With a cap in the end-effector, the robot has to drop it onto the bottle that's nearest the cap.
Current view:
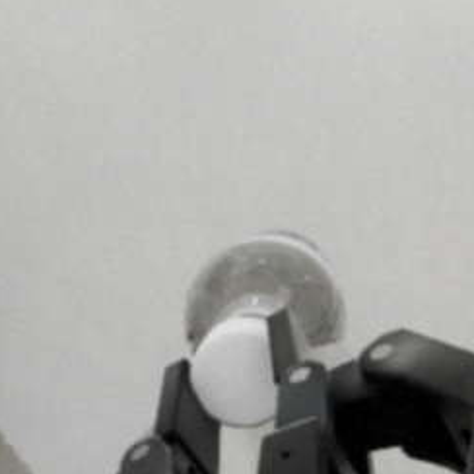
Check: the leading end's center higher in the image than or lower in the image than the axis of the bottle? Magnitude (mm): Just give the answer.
1.7 mm lower
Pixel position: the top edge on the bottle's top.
(255, 296)
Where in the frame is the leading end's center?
(246, 366)
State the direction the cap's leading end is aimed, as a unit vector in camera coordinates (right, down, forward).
[0.05, -0.24, 0.97]
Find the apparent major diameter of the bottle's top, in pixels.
94
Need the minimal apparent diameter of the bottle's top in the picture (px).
91
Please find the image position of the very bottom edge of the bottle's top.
(256, 389)
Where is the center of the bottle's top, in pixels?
(255, 343)
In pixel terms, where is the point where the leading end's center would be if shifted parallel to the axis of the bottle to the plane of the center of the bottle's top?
(253, 348)
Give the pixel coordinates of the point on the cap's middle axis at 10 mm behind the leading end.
(243, 375)
